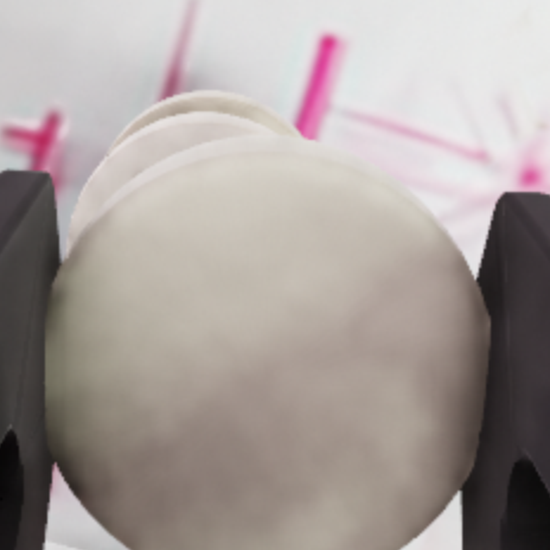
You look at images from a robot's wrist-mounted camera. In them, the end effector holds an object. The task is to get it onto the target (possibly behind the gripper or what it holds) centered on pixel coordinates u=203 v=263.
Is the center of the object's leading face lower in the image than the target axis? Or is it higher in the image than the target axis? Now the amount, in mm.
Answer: 3 mm higher
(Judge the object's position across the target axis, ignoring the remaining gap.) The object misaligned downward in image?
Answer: No
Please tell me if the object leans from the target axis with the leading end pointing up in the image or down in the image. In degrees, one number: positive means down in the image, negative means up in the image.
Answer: 1
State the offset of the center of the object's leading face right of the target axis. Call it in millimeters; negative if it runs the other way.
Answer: 5
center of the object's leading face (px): (261, 337)
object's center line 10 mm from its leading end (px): (262, 384)
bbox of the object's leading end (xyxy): [60, 133, 465, 522]
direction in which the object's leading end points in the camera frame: [0.06, -0.27, 0.96]
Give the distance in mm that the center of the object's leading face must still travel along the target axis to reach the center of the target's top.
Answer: Hard to tell from nearly end-on: roughly 26 to 38 mm. A look from the side would settle it.
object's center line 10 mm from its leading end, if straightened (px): (263, 387)
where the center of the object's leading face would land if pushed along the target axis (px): (256, 234)
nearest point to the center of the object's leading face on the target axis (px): (185, 378)
